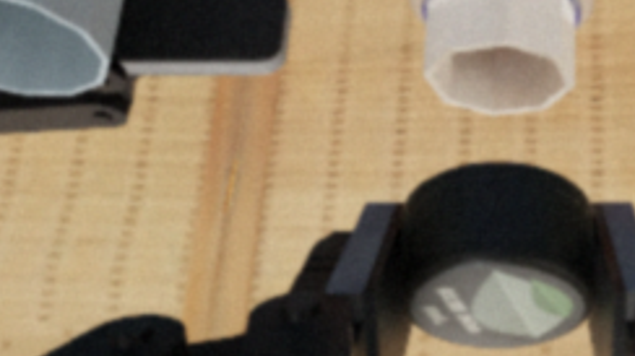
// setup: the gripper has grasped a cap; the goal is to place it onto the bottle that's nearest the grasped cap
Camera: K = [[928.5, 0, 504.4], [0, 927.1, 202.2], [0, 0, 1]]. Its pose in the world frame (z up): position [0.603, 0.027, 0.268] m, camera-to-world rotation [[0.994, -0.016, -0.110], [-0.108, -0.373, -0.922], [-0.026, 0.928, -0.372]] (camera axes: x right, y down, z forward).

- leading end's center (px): (497, 216)
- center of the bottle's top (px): (500, 81)
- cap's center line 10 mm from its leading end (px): (497, 269)
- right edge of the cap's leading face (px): (592, 216)
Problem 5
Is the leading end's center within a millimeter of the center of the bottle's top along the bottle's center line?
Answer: no
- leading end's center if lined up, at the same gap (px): (496, 206)
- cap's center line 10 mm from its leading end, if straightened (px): (495, 275)
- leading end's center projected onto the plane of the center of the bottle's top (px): (501, 92)
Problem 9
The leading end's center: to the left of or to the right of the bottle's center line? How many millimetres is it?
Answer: right, 0.3 mm
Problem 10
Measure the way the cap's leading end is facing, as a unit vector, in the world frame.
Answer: [-0.05, -0.21, -0.98]
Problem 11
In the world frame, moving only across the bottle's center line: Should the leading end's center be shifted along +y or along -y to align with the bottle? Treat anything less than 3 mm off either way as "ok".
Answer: +y
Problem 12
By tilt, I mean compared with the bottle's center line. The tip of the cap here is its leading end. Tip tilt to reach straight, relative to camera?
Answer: 12° toward the camera.
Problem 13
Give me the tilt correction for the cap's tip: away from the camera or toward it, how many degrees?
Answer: Toward the camera, 12°
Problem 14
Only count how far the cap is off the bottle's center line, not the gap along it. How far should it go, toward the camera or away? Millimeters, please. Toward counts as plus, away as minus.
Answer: +4.0 mm
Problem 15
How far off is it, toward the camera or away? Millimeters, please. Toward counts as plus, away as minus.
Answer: -4.0 mm
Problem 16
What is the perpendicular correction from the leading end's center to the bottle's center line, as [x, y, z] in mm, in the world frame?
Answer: [0.2, 4.0, 0.0]
